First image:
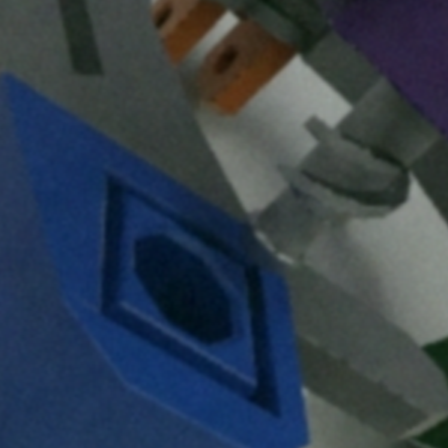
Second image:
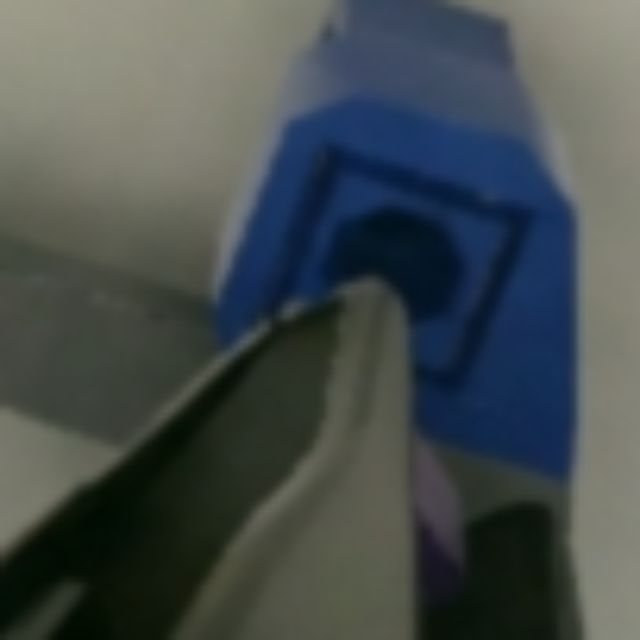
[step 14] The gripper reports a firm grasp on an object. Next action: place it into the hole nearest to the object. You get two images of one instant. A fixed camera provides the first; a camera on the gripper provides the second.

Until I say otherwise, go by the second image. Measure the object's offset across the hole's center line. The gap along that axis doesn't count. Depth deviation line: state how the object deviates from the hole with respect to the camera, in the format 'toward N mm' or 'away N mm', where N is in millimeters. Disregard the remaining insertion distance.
away 3.2 mm
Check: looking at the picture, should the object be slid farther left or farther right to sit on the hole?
Farther right
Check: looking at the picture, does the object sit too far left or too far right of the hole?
Too far left
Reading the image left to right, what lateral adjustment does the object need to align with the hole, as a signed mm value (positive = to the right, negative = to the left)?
+7.6 mm
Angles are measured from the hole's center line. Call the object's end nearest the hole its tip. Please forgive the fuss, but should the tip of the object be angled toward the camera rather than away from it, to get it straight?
No
